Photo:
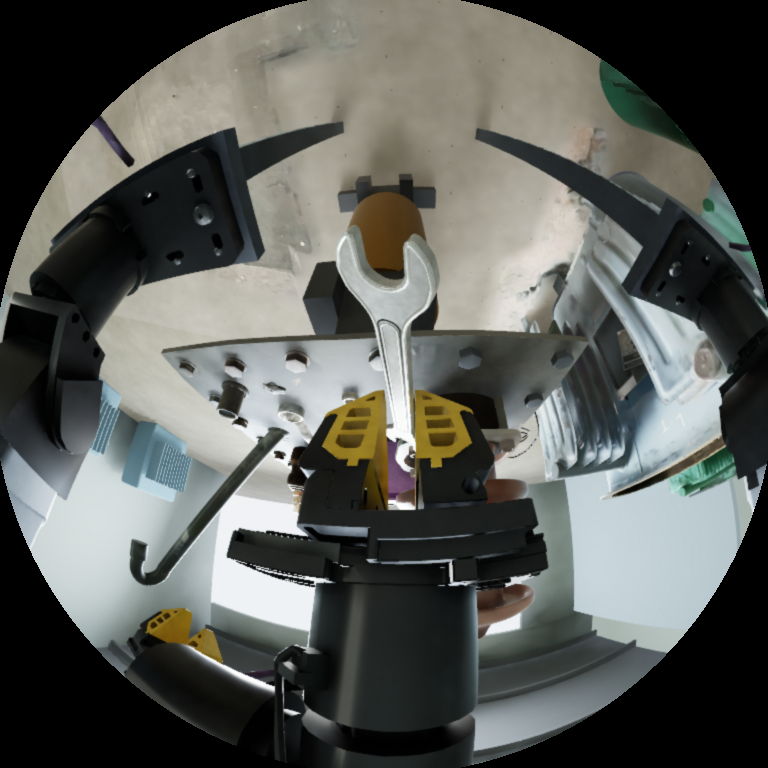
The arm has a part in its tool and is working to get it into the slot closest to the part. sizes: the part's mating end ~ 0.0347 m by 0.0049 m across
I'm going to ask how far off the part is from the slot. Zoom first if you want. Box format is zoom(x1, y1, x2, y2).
zoom(310, 300, 530, 520)
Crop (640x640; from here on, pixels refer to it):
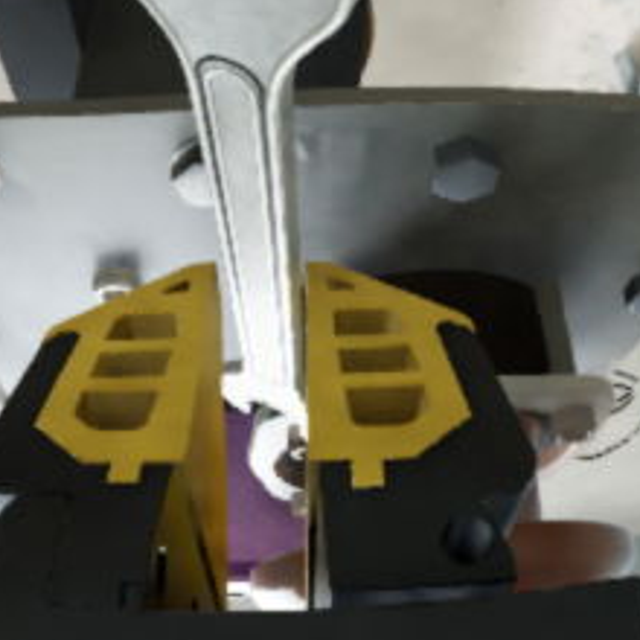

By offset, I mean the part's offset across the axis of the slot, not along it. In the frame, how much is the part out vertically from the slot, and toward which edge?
18.9 mm, toward the top edge

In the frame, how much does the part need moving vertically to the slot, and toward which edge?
18.9 mm, toward the bottom edge

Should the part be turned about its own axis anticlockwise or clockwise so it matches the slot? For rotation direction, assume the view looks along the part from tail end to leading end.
anticlockwise

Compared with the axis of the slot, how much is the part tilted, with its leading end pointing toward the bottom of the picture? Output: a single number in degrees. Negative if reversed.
-3

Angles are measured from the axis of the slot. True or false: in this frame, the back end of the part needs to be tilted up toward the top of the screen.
True

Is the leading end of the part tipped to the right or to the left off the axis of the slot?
right

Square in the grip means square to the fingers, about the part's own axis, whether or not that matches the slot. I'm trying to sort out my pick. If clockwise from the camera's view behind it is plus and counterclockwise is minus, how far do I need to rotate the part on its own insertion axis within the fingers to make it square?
-27°

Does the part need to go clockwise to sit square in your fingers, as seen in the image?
No

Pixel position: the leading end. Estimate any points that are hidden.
[278, 419]

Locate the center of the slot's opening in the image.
[262, 568]

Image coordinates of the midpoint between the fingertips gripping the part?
[262, 288]

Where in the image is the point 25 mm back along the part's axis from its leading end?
[275, 390]

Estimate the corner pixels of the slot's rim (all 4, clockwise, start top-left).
[221, 561], [304, 561], [304, 575], [221, 575]

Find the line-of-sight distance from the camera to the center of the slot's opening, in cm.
35.4 cm

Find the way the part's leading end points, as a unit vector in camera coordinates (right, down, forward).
[0.11, 0.49, 0.86]

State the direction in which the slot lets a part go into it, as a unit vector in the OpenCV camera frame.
[0.08, 0.55, 0.83]

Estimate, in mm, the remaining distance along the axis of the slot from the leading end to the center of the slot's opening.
Can't tell exactly when looking along the axis: roughly 118 to 155 mm. A side view would settle it.

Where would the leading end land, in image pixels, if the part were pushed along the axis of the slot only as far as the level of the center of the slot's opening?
[279, 527]

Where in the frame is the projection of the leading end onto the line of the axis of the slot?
[251, 484]
